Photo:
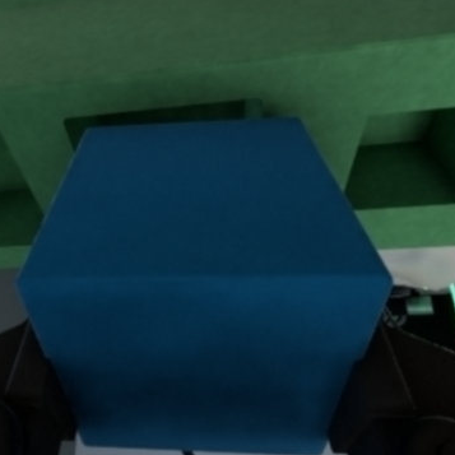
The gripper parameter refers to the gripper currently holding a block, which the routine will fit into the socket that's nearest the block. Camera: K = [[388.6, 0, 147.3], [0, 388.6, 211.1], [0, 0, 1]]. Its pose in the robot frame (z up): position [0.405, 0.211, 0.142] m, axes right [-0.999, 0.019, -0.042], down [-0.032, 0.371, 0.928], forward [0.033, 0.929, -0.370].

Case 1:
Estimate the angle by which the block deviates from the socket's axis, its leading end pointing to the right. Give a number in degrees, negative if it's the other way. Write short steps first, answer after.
Leading end at (192, 209)
30 mm back along its center line: (194, 296)
If it were straight, that would be at (196, 313)
The difference has a component of 2.3 px to the left
At about 4.82 px/mm, that's 2.3 / 4.82 = 0.5 mm
Its rear end leans asin(0.5 / 30) = 1° that way, so its leading end points to the right
So: 1
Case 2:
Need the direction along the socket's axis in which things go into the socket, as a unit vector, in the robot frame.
[0.00, 0.34, -0.94]
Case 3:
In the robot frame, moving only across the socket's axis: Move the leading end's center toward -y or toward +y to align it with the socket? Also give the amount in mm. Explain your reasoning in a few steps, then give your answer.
Move to the right ≈ -6.0 mm, along [-1.00, -0.06, -0.02]
Move further from the camera ≈ 2.5 mm, along [-0.07, 0.94, 0.34]
y: -6.0 × -0.06 + 2.5 × 0.94 = 2.7 mm
So: +y, 2.7 mm
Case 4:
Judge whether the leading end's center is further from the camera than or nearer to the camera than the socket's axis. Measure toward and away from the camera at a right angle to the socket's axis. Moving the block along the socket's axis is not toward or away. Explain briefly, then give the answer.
Leading end at (192, 209), socket at (170, 183)
Gap along the axis ≈ 12.5 mm
Pushed straight in, it lands at (190, 176)
Its miss has a component of 6.3 px nearer to the camera
Scale that way ≈ 2.5 px/mm
Offset = 6.3 / 2.5 = 2.5 mm
So: Nearer
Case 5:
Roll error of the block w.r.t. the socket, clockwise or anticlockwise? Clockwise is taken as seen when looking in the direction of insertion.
Clockwise
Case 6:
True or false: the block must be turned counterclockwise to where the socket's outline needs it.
True
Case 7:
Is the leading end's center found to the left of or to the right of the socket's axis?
Right
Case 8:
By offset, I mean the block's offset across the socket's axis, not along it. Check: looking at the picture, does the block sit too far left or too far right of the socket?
Too far right
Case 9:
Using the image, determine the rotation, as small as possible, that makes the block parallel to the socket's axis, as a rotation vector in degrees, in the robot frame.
[-11, -2, -1]
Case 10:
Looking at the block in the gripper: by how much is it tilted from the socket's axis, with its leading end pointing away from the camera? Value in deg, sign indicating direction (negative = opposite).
12
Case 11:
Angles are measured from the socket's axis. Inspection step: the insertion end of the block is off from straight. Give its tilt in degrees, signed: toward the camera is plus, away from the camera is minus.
-12°
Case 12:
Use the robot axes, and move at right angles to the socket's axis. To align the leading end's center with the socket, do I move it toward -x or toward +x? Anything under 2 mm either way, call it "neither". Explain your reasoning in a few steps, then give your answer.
Move to the right ≈ -6.0 mm, along [-1.00, -0.06, -0.02]
Move further from the camera ≈ 2.5 mm, along [-0.07, 0.94, 0.34]
x: -6.0 × -1.0 + 2.5 × -0.07 = 5.8 mm
So: +x
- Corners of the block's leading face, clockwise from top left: (84, 125), (301, 114), (276, 274), (115, 276)
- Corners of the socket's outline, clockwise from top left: (61, 118), (263, 97), (253, 232), (107, 240)
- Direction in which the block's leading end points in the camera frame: [0.07, -0.60, 0.80]
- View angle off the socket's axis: 44 deg
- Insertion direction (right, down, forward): [0.05, -0.75, 0.66]
